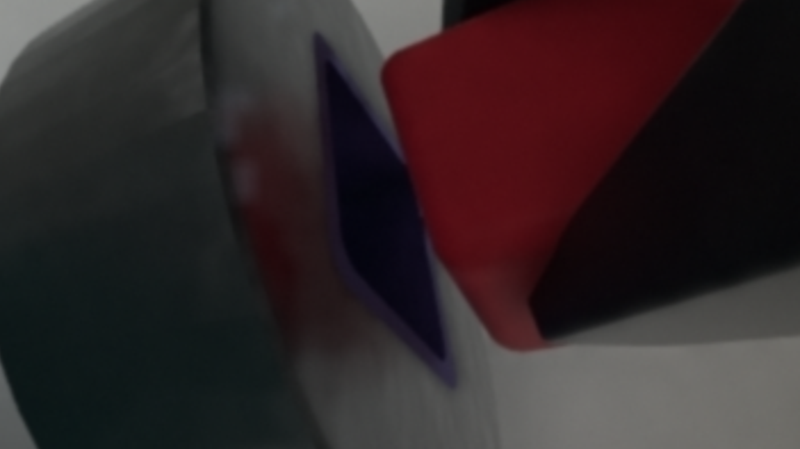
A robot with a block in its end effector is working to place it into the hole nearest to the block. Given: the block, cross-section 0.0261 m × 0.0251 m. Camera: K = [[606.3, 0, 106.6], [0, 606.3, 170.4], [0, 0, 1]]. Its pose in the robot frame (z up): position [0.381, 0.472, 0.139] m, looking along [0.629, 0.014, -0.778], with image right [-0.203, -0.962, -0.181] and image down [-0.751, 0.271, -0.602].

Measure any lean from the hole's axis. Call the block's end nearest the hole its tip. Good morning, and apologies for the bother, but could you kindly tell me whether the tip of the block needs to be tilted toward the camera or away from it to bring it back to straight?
Away
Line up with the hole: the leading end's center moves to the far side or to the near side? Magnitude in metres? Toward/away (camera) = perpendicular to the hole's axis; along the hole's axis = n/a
0.0014 m to the far side
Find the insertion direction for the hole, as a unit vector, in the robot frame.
[0.30, 0.81, -0.50]
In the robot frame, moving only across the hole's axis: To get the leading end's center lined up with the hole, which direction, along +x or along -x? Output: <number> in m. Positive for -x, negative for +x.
-0.0016
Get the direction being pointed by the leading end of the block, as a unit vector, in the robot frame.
[0.23, 0.86, -0.46]
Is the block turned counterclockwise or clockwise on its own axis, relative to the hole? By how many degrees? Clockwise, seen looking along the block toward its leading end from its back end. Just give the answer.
3° counterclockwise
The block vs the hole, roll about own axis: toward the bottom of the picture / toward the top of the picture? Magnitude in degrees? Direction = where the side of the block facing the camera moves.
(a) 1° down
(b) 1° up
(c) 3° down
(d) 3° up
c
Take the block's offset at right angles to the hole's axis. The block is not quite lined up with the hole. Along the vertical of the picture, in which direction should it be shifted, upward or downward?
Upward
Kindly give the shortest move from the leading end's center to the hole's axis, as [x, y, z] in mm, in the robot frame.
[1.6, -0.9, -0.4]
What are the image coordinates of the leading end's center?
x=434, y=208
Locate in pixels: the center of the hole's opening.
x=386, y=208
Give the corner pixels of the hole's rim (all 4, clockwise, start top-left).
x=323, y=49, x=413, y=177, x=449, y=369, x=343, y=258
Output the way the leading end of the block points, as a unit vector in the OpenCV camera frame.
[-0.79, 0.34, 0.51]
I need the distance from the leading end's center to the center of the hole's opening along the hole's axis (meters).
0.0050
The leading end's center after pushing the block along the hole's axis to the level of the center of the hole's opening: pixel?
x=386, y=220
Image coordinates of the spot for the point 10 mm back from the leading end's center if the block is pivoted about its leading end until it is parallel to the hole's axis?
x=546, y=181
